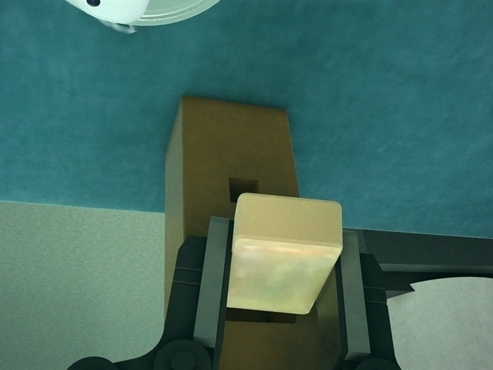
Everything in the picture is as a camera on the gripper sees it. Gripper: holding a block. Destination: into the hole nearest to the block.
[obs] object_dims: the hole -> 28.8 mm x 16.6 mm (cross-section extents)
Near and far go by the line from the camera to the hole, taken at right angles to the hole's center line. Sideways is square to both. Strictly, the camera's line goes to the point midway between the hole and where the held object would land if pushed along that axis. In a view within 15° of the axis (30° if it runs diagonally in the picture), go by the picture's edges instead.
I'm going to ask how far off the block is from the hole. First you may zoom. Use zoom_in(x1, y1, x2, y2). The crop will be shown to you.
zoom_in(160, 130, 400, 370)
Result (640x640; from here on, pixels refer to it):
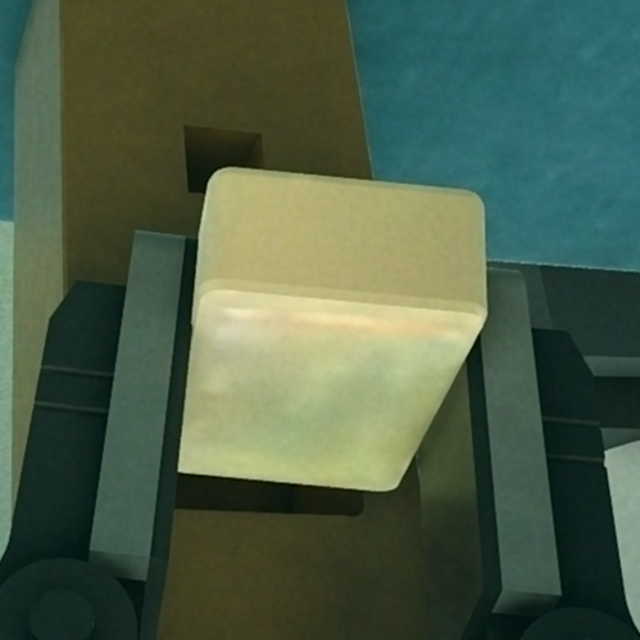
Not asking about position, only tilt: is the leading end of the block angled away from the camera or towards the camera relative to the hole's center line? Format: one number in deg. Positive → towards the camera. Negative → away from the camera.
-7
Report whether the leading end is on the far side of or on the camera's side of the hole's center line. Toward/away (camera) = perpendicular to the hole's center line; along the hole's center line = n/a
Camera's side
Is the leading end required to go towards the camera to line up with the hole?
No
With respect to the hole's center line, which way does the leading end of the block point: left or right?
Right
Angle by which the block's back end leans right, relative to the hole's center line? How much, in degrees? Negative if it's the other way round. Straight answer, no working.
-7
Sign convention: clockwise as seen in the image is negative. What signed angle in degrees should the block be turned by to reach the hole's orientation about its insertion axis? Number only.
8
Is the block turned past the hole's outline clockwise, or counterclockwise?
clockwise
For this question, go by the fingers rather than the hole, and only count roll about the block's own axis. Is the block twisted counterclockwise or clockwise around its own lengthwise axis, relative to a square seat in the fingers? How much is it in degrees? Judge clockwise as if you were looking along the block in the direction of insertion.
0°
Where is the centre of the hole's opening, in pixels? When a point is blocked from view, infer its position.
[250, 450]
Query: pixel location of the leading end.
[280, 430]
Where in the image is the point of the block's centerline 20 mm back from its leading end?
[306, 349]
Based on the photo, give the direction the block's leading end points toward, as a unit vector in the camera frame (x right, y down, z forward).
[-0.10, 0.57, 0.82]
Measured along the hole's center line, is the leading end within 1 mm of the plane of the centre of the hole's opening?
No
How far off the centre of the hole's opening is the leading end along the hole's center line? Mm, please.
19.8 mm
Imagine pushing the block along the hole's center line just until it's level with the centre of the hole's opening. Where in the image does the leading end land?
[232, 502]
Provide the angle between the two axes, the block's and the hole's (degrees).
10
